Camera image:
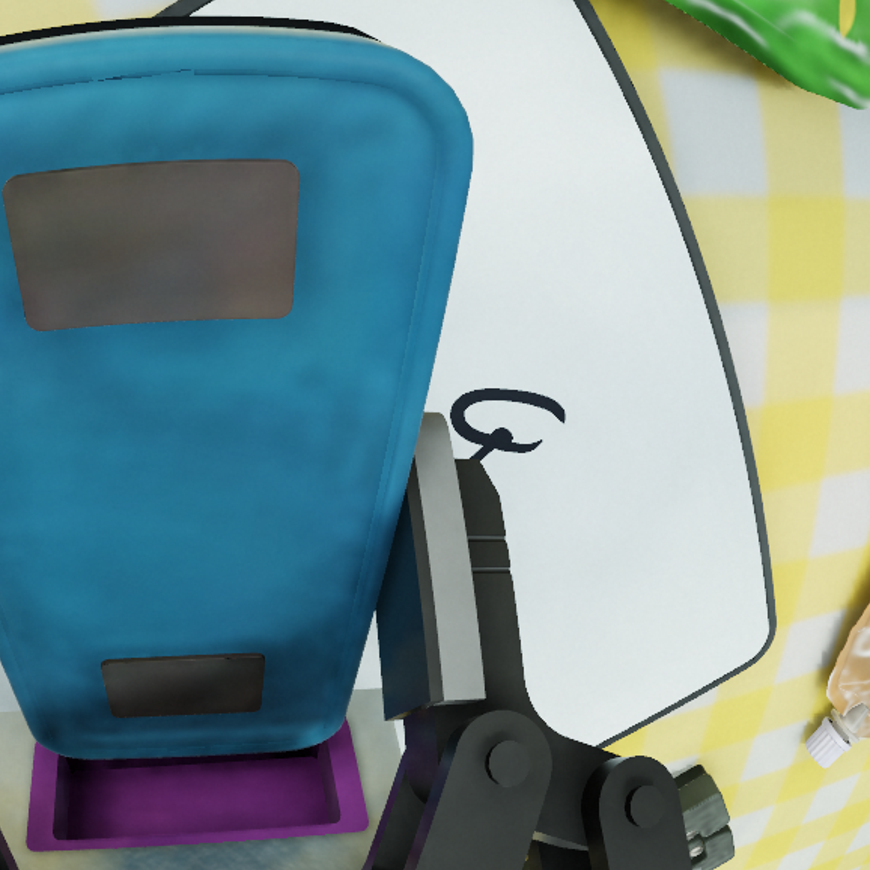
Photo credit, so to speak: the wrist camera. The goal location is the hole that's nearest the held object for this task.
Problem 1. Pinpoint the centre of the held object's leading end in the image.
(187, 707)

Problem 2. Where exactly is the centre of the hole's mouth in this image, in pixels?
(194, 780)

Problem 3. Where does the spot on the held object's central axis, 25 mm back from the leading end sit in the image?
(182, 627)

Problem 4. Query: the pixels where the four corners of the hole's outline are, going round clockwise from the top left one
(57, 739), (325, 723), (341, 822), (52, 840)

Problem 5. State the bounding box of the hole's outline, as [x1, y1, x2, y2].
[52, 723, 341, 840]

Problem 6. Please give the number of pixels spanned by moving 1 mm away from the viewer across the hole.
4.4

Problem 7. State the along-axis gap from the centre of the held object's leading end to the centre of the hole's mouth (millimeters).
12.4 mm

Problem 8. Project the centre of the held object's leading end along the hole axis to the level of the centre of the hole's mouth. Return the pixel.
(190, 742)

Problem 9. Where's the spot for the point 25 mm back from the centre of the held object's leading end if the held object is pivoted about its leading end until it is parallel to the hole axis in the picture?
(180, 619)

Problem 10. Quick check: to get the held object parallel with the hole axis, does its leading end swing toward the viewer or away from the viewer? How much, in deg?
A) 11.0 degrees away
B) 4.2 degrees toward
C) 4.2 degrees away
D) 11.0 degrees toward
B

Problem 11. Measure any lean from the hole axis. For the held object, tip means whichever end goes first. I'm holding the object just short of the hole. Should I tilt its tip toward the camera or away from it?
Toward the camera.

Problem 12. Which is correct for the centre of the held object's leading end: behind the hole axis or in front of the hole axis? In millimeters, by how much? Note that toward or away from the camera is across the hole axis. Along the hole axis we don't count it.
Behind, 9.0 mm

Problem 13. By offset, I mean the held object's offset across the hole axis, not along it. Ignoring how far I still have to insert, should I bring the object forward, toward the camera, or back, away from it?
I should bring it forward.

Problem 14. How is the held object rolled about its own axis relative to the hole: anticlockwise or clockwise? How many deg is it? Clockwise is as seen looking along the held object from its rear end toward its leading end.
Clockwise, 0.9 degrees

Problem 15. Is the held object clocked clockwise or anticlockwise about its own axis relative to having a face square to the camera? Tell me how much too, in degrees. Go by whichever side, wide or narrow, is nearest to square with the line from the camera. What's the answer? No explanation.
Clockwise, 1.5 degrees

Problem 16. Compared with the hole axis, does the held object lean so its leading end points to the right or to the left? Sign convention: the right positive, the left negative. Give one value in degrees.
-0.5

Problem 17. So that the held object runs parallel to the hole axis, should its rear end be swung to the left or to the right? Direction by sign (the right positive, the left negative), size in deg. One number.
-0.5
